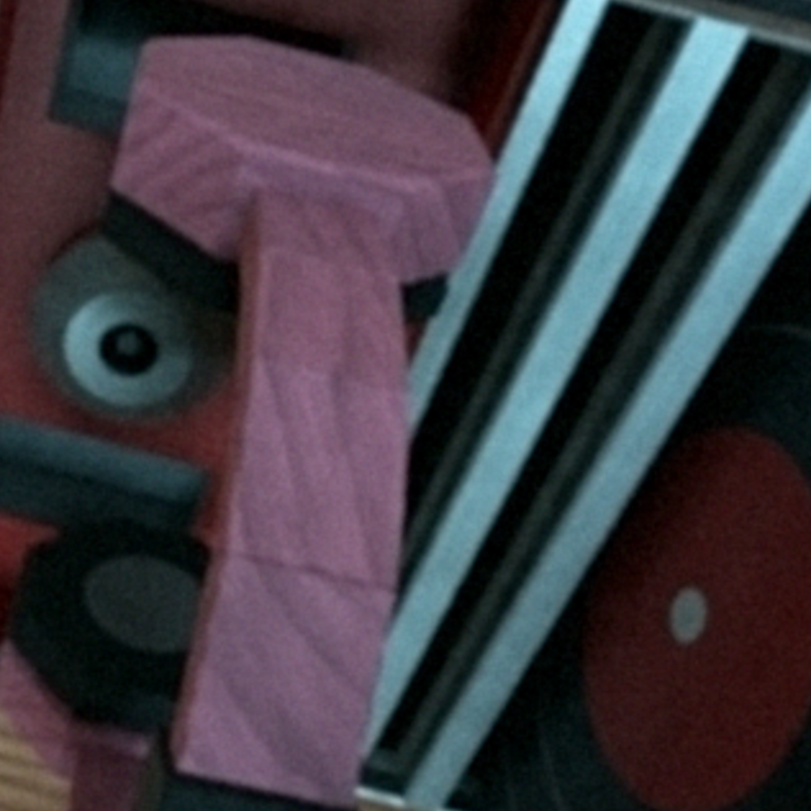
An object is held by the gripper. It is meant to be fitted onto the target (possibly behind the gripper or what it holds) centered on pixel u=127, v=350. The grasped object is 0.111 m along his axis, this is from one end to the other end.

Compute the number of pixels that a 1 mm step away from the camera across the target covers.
5.1
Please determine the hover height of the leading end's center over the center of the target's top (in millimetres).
7.7 mm
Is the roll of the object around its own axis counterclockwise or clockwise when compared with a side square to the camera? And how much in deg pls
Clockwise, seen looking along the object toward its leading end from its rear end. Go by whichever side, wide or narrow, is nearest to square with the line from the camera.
clockwise, 14 degrees
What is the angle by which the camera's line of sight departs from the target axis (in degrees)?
29 degrees
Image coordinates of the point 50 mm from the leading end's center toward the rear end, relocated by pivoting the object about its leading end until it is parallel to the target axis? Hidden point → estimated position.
[176, 561]
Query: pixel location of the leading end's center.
[202, 374]
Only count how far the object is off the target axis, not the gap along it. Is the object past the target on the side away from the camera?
No
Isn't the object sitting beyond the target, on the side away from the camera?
No
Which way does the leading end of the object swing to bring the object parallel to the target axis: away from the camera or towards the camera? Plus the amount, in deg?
away, 1 degree
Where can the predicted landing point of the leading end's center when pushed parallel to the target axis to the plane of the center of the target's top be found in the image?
[205, 352]
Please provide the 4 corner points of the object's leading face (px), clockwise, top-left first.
[231, 32], [379, 69], [182, 617], [75, 593]
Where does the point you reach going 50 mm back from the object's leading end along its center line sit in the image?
[195, 572]
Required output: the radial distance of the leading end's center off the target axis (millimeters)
13.5 mm
